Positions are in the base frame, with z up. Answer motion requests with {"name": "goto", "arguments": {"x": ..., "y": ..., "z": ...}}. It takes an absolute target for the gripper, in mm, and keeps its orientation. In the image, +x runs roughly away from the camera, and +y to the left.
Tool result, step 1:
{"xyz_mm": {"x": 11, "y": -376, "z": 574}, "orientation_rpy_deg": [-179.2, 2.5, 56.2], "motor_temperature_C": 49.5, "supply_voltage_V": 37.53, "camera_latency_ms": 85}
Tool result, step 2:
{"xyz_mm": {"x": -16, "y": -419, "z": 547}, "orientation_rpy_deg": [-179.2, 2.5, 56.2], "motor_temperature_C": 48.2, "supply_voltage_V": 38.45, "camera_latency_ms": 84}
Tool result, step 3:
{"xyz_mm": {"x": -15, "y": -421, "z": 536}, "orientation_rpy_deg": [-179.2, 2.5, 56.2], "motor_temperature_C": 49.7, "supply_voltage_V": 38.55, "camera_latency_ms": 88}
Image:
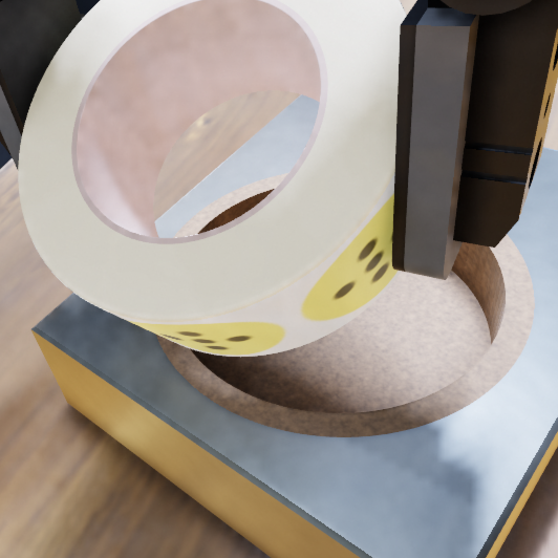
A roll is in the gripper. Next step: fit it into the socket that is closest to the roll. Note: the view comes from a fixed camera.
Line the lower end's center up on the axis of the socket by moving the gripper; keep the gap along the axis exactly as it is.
{"name": "goto", "arguments": {"x": -13, "y": -436, "z": 536}}
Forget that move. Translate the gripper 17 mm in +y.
{"name": "goto", "arguments": {"x": -15, "y": -404, "z": 536}}
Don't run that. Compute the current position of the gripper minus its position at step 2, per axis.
{"x": 1, "y": -2, "z": -11}
